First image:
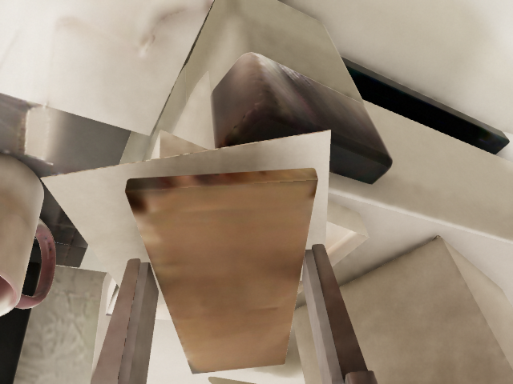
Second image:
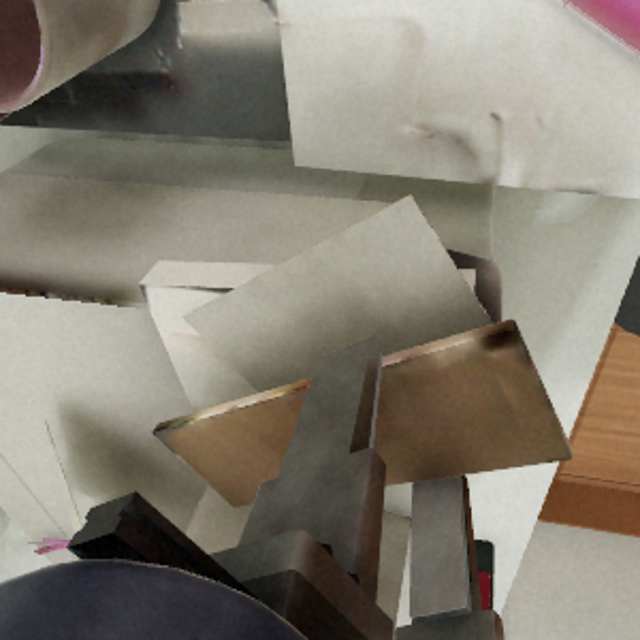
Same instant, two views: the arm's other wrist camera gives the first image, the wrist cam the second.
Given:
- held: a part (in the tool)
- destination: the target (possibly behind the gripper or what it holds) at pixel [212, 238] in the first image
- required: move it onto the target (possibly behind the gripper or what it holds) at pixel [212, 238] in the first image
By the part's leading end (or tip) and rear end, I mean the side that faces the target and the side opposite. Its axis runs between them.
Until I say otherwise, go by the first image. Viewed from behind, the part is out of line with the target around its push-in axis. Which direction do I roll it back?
Counterclockwise
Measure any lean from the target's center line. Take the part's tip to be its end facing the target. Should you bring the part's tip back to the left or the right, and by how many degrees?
The left, 3°
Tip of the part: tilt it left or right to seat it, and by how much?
Left by 3°
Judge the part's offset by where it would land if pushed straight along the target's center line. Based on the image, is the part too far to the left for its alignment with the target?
No
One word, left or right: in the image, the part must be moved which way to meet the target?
left
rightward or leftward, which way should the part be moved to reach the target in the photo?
leftward
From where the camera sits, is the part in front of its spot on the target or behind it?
behind
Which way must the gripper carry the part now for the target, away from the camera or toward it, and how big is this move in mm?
Toward the camera, 7.3 mm.
